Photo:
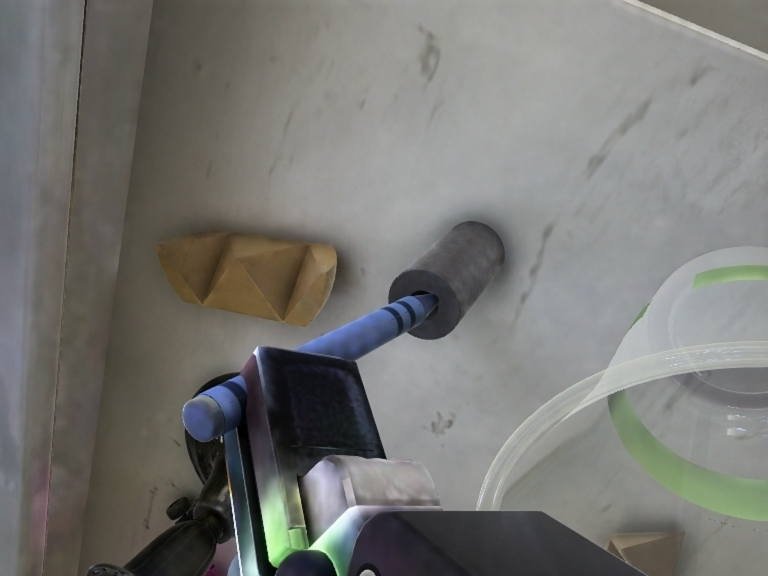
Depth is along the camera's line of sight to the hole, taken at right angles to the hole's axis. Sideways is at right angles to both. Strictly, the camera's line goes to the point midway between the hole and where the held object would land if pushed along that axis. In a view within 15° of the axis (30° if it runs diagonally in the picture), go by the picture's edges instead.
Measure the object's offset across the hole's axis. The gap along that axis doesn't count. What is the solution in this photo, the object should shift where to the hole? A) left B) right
A
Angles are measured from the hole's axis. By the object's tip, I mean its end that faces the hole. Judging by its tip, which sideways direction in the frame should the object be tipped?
Left
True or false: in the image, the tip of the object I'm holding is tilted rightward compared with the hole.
True
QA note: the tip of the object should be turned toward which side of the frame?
Left
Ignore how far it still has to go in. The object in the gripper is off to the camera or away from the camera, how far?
To the camera, 5.2 mm.
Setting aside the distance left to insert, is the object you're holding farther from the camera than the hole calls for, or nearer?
Nearer
